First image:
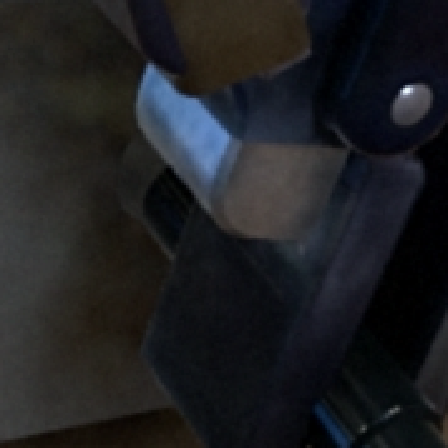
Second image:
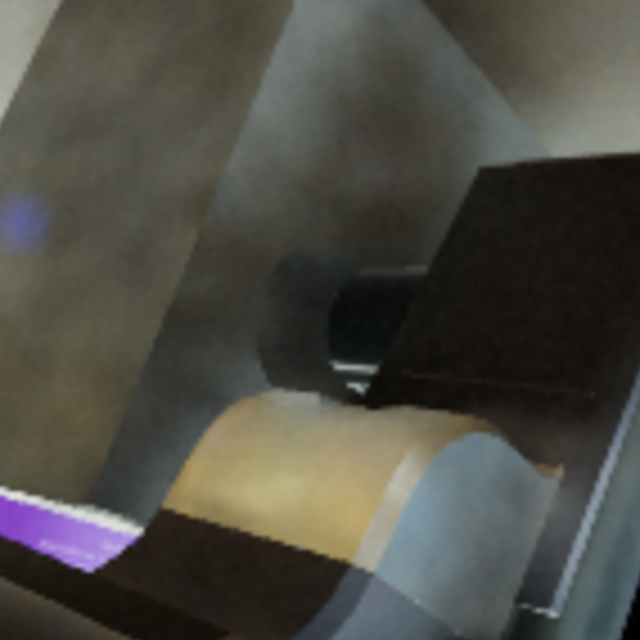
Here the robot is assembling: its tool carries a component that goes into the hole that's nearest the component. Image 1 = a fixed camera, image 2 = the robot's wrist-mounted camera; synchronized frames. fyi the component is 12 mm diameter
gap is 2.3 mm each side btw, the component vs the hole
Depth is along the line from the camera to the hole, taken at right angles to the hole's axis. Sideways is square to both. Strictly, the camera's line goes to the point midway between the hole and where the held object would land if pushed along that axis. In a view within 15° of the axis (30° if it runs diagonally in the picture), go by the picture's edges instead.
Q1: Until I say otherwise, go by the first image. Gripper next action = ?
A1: It's lined up and straight, so guide it straight in.
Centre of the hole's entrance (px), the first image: [183, 167]
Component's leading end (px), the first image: [190, 196]
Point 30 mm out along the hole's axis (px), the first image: [306, 326]
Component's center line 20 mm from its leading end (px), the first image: [273, 302]
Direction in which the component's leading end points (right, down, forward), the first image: [-0.53, -0.61, 0.58]
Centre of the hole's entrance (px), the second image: [321, 326]
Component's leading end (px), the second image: [369, 331]
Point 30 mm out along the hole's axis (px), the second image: [587, 339]
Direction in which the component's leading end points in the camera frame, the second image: [-0.81, -0.03, 0.59]
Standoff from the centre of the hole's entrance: 0.005 m
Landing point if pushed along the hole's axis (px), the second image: [331, 329]
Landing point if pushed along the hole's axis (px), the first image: [171, 171]
